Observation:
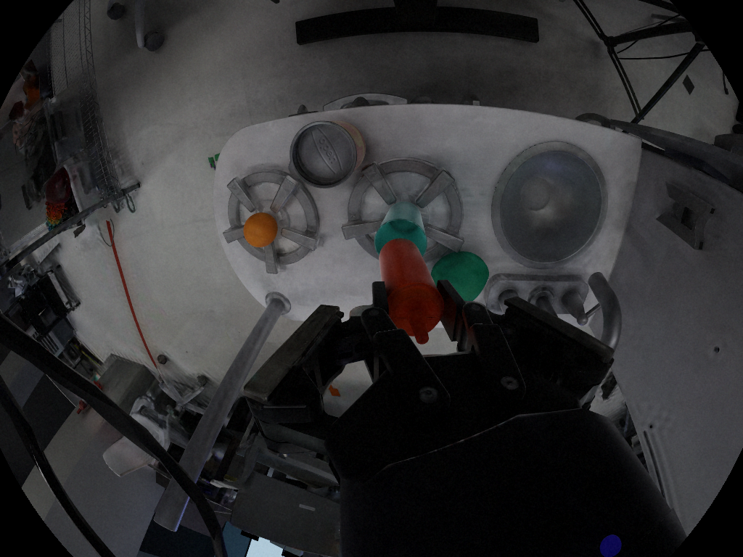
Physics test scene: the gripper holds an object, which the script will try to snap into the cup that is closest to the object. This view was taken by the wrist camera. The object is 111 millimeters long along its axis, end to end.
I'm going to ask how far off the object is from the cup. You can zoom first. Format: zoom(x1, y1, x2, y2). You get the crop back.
zoom(290, 190, 510, 410)
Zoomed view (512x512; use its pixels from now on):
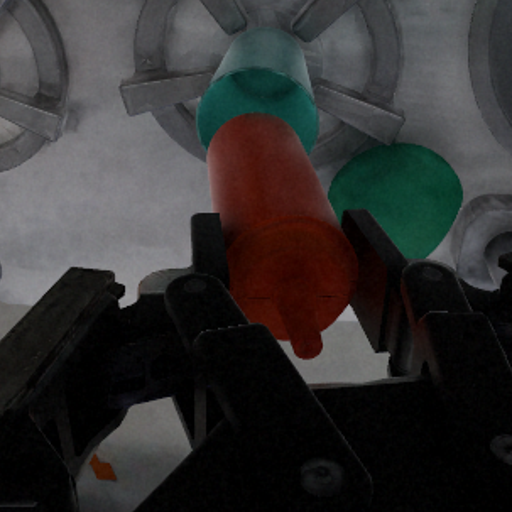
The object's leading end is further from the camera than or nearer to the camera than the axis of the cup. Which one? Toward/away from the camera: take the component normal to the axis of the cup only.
Further
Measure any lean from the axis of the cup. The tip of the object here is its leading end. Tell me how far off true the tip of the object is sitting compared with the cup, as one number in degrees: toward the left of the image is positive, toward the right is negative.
8°
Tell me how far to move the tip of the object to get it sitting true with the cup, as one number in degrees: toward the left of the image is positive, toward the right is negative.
-8°
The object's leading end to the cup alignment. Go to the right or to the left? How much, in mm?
Left, 0.8 mm
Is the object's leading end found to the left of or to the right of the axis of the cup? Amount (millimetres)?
Right, 0.8 mm
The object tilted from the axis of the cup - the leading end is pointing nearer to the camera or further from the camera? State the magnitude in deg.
Further, 10 deg
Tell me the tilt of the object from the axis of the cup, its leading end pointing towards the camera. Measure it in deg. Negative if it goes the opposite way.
-10
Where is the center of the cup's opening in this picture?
(257, 124)
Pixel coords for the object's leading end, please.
(254, 157)
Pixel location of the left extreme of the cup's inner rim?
(198, 117)
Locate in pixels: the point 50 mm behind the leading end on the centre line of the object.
(272, 218)
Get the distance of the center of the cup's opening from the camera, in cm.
25.6 cm
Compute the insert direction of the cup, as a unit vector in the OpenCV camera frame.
[0.15, -0.55, 0.82]
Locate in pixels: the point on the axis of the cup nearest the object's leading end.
(253, 152)
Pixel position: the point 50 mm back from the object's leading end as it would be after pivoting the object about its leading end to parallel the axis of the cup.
(243, 239)
